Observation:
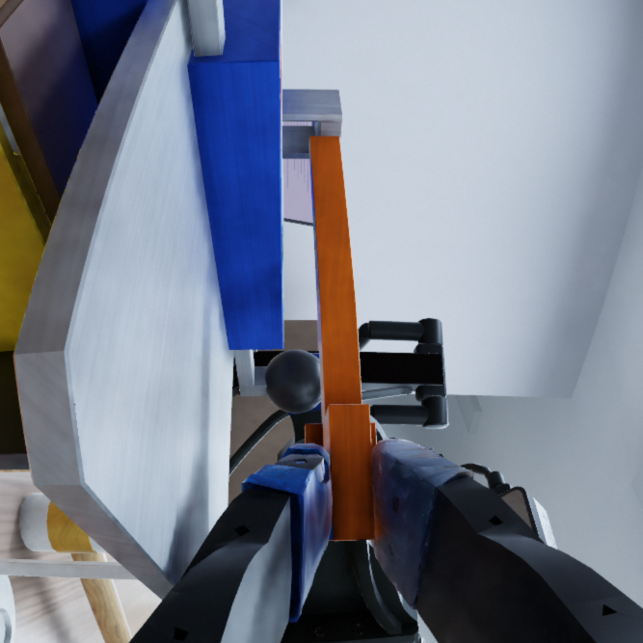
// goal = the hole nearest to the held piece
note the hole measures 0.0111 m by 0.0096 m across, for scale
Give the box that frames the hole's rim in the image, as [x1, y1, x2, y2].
[275, 122, 318, 150]

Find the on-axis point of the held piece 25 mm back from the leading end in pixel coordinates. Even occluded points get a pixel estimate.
x=329, y=216

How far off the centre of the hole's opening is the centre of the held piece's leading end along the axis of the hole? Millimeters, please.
3.4 mm

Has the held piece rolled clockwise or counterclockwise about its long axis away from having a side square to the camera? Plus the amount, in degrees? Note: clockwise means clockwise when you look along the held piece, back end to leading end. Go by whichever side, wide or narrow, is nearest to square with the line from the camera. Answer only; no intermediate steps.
5° clockwise

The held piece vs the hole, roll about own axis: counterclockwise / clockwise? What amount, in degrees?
0°

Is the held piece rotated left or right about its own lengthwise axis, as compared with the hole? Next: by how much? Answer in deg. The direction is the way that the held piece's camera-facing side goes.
0°

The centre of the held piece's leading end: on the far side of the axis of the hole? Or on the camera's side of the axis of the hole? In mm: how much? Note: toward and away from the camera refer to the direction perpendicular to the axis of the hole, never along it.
0.6 mm to the camera's side

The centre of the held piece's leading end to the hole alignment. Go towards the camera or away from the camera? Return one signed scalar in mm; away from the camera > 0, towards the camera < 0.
0.6

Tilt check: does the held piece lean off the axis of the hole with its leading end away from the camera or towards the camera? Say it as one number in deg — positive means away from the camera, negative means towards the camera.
-16

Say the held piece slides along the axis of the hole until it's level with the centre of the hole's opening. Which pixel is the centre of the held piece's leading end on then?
x=323, y=133

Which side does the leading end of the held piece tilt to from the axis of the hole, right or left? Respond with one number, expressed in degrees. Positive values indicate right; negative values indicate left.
0

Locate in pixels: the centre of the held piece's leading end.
x=324, y=140

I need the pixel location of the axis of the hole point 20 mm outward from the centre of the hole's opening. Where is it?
x=297, y=180

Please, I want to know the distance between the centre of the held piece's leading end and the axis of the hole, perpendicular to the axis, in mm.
7.3
